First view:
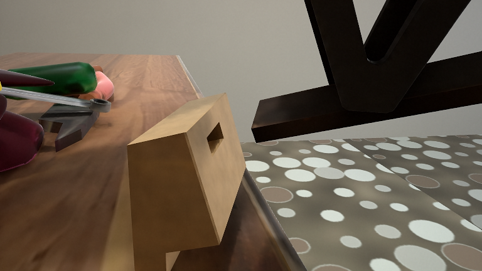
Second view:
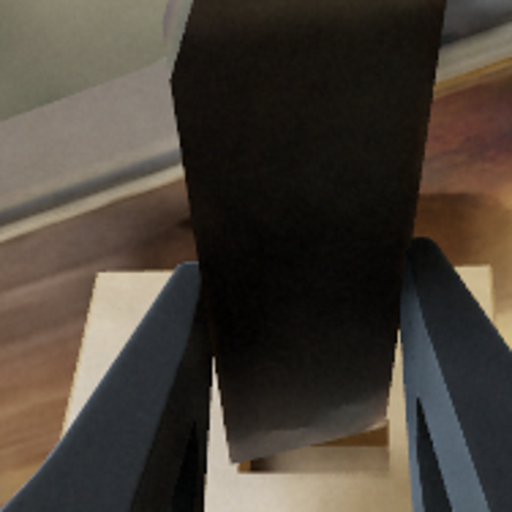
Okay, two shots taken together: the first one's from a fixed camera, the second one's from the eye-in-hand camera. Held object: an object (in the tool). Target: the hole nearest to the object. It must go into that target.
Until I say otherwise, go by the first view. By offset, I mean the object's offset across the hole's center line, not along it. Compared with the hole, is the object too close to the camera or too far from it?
Too close
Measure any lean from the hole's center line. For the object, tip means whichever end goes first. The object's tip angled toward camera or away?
away
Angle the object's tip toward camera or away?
toward
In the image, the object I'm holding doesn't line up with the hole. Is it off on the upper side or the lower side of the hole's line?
upper
